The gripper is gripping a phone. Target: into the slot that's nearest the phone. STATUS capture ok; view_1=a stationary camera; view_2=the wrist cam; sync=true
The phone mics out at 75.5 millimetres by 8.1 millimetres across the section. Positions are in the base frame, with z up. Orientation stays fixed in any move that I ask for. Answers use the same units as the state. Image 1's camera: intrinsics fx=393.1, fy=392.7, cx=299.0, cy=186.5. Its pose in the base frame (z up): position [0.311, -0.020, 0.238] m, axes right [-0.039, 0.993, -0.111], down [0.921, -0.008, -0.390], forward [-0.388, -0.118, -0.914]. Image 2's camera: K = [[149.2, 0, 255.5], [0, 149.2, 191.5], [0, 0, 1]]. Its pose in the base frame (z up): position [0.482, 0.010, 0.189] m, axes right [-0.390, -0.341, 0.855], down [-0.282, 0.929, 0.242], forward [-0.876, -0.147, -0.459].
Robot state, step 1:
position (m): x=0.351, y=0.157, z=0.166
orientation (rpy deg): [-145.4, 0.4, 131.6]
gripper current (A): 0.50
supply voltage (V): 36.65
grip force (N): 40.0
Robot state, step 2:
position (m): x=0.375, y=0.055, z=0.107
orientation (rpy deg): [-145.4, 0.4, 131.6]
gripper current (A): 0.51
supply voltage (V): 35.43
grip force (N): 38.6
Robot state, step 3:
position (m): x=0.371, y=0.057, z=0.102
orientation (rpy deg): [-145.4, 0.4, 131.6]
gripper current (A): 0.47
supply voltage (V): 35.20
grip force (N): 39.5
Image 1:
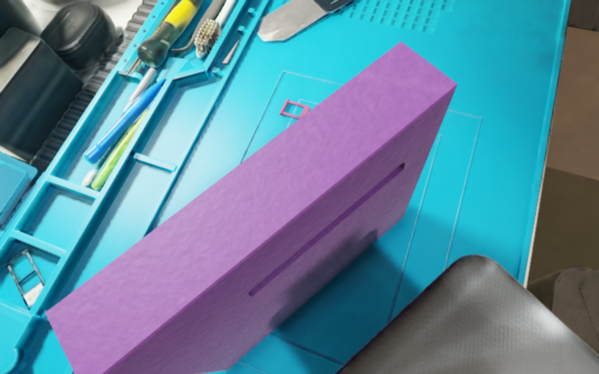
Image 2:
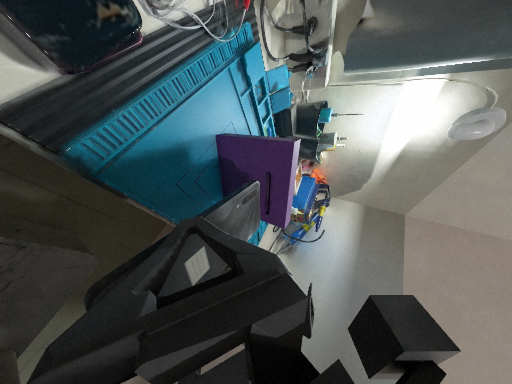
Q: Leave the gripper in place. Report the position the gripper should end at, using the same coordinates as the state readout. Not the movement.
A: x=0.371, y=0.057, z=0.102
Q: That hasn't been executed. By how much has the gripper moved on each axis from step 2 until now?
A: x=-0.004, y=0.002, z=-0.005
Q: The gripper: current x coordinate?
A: 0.371 m
